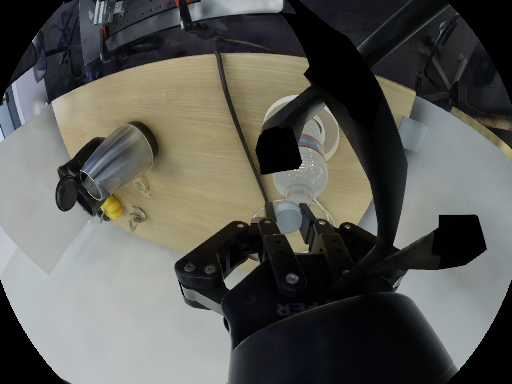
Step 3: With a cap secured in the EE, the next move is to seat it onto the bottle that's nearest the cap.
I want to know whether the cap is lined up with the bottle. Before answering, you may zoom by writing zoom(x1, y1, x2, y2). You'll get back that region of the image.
zoom(240, 170, 340, 270)
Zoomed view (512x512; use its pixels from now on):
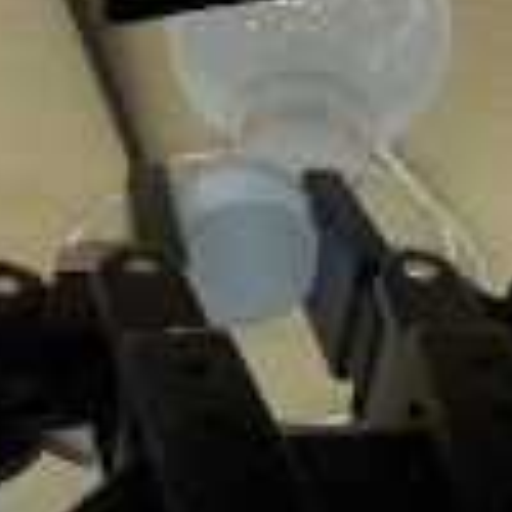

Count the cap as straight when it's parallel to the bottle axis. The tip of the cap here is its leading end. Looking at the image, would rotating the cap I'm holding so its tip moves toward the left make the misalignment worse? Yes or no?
Yes

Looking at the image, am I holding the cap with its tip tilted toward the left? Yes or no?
Yes

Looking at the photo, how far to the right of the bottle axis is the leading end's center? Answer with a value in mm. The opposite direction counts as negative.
-10.5

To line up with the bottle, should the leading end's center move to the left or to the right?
right

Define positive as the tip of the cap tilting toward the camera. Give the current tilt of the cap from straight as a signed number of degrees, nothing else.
-16

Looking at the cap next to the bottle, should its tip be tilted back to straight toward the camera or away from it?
Its tip should be tilted back toward the camera.
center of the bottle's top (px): (298, 175)
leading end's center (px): (233, 230)
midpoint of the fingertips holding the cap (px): (227, 215)
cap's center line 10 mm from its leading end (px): (241, 261)
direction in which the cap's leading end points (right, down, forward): [-0.01, -0.41, 0.91]
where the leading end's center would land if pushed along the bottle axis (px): (241, 177)
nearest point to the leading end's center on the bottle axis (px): (293, 229)
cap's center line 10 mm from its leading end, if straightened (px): (226, 273)
